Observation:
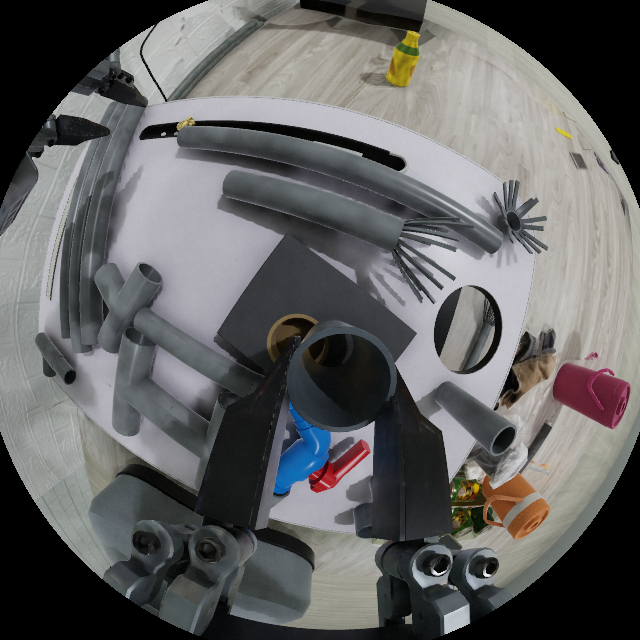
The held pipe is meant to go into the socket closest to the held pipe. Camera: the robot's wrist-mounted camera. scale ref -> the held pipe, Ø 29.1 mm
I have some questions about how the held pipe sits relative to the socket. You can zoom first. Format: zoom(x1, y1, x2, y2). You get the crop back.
zoom(200, 250, 390, 440)
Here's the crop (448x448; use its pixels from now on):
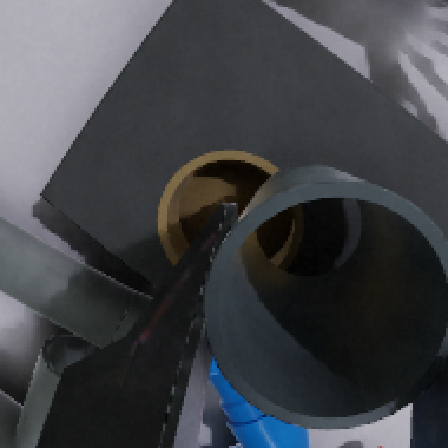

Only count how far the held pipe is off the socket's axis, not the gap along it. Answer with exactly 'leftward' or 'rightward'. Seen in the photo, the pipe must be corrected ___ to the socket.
leftward

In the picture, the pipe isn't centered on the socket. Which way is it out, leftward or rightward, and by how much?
Rightward, 19.8 mm

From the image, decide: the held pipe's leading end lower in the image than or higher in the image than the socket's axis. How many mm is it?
1.4 mm higher

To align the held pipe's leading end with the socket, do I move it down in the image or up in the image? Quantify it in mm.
1.4 mm down

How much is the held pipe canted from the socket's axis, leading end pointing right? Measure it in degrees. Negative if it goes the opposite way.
-0.5

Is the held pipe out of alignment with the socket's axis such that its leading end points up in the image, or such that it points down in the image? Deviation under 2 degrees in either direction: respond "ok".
Down

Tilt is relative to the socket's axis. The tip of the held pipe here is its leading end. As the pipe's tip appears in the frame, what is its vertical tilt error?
Tip tilted down
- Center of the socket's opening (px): x=229, y=224
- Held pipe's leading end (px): x=308, y=224
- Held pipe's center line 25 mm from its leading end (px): x=313, y=241
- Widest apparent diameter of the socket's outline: 129 px
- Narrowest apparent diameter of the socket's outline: 124 px
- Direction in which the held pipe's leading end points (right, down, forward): [0.01, -0.03, 1.00]
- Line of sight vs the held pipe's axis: 8.1 degrees
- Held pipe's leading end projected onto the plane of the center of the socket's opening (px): x=307, y=218
